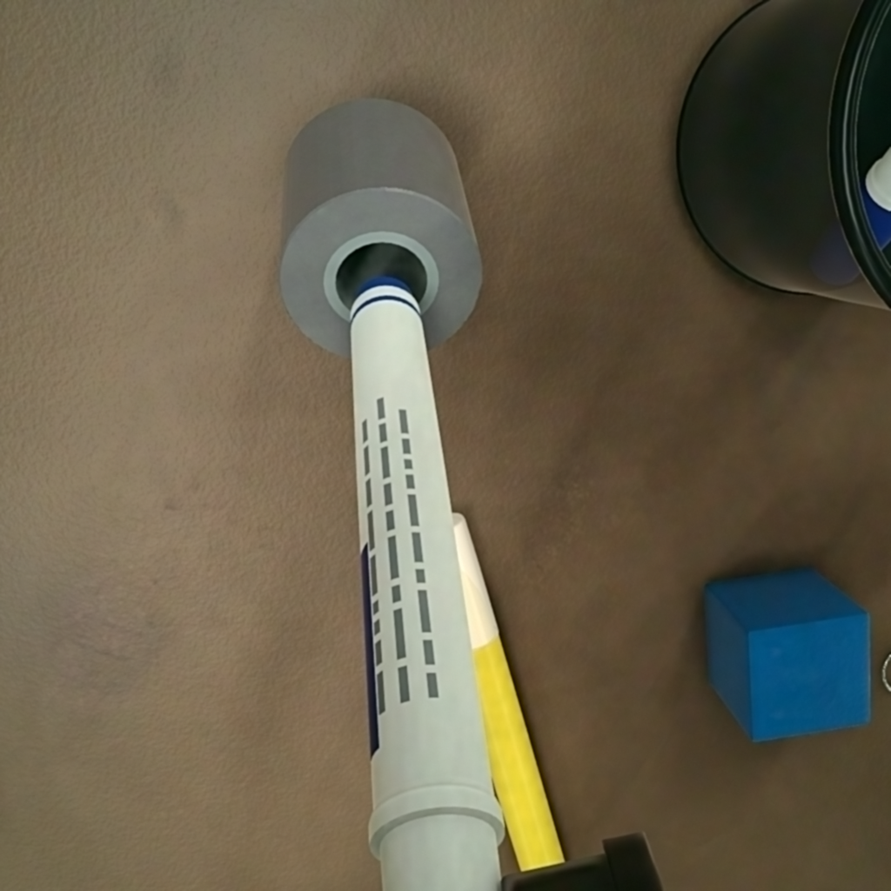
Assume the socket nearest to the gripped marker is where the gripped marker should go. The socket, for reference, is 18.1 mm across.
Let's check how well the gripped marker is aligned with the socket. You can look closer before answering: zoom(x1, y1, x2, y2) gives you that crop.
zoom(220, 200, 490, 470)
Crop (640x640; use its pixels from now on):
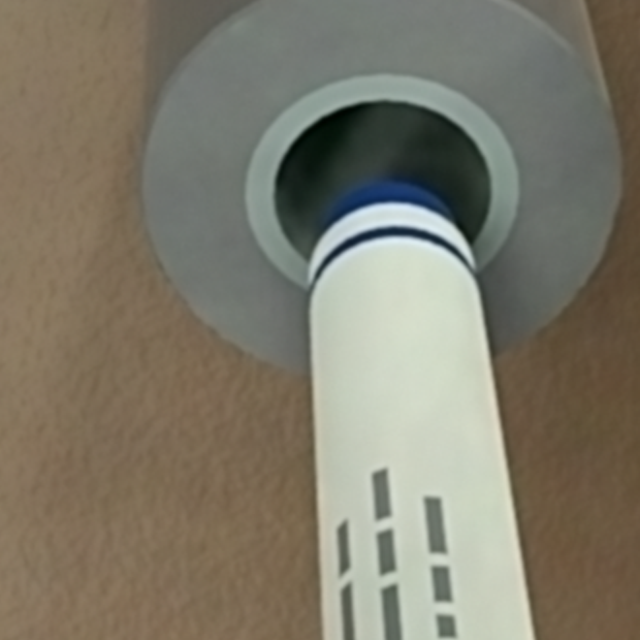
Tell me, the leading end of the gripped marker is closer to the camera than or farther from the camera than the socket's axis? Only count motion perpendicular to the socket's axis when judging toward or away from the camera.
farther
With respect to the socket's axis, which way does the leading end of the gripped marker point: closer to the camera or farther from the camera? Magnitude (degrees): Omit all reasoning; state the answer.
farther, 1 degree
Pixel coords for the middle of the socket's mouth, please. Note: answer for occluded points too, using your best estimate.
(383, 196)
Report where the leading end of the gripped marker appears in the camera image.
(388, 239)
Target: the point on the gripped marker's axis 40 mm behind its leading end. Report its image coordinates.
(420, 557)
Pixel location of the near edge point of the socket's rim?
(373, 100)
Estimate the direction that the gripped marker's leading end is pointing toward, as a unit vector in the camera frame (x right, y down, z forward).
[-0.10, -0.67, 0.74]
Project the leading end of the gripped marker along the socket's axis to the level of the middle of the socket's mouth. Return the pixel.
(386, 221)
